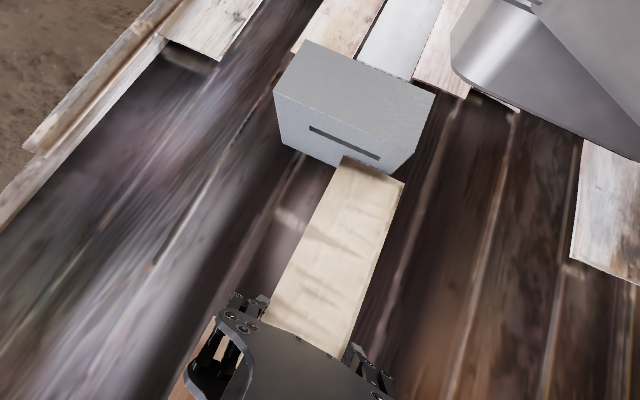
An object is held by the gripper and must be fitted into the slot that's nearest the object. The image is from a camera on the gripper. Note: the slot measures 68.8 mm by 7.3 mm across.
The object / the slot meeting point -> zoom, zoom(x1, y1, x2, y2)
zoom(160, 20, 510, 370)
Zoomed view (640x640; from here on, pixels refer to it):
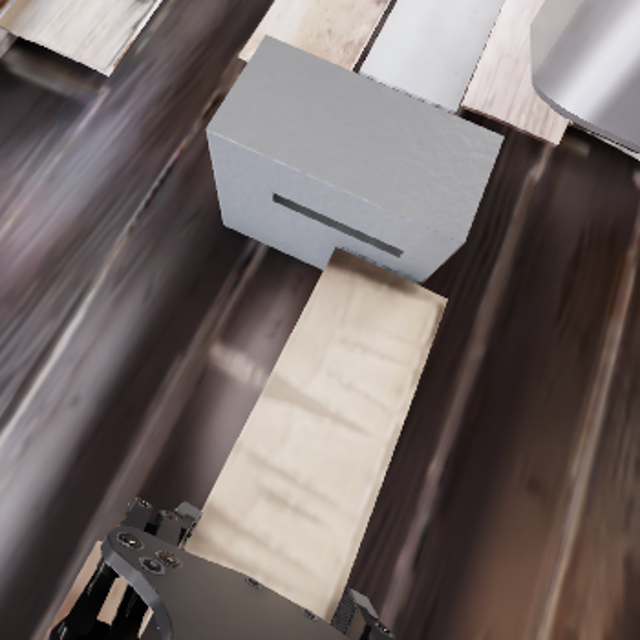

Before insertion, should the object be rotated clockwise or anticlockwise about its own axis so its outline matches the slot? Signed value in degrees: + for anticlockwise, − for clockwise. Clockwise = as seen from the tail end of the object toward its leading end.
0

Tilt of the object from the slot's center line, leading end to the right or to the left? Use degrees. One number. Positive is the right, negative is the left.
1

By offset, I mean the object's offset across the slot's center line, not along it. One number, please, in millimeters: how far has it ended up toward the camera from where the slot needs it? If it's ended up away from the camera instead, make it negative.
-19.2 mm

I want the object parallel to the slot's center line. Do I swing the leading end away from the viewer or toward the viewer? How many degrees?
6° toward

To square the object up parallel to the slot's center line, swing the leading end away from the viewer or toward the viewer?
toward
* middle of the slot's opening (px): (337, 225)
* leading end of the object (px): (390, 273)
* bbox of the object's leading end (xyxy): [335, 246, 448, 301]
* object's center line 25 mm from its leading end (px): (373, 312)
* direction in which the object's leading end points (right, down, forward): [0.42, -0.83, 0.36]
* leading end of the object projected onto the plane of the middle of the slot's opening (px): (392, 270)
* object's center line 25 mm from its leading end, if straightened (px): (373, 314)
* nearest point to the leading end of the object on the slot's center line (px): (335, 229)
